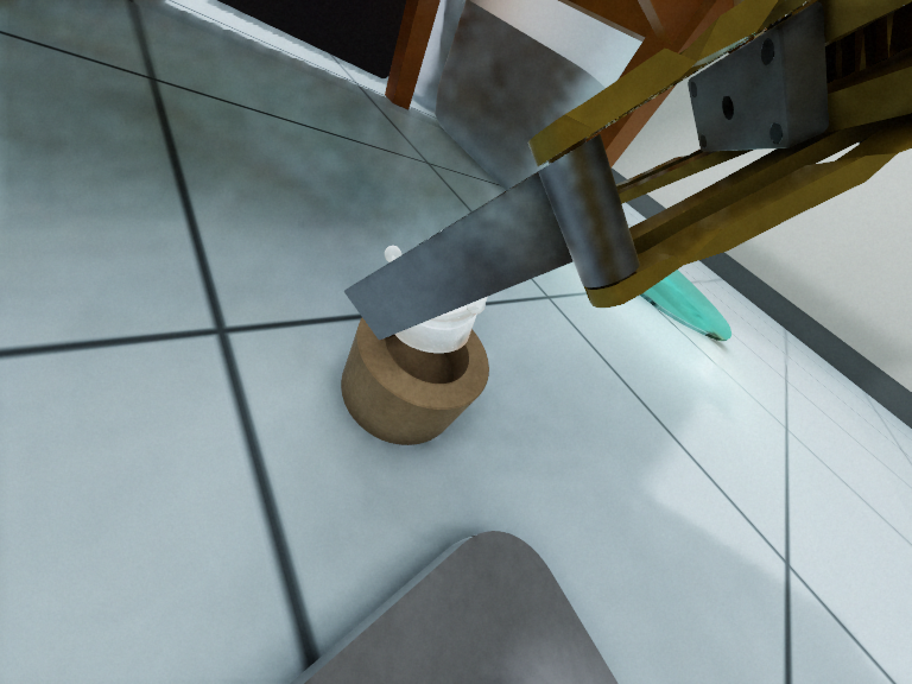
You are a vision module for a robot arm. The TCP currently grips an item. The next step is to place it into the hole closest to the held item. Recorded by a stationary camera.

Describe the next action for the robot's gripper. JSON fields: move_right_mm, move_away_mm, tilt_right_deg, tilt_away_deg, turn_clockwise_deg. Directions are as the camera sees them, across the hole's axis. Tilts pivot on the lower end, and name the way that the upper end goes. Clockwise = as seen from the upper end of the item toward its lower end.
{"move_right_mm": 4.2, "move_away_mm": -1.9, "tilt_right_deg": 14, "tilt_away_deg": -3, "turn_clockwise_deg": 0}
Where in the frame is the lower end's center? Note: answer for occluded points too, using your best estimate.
(430, 326)
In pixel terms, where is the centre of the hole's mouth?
(429, 345)
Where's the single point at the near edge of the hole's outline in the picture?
(411, 375)
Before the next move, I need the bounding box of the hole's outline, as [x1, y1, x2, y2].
[385, 312, 468, 383]
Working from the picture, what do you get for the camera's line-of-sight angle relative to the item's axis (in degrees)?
54.0
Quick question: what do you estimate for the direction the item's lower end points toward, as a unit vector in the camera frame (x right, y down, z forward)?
[-0.23, 0.76, 0.61]
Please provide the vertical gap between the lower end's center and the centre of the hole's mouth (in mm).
9
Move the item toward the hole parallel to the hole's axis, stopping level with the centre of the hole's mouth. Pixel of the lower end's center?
(423, 338)
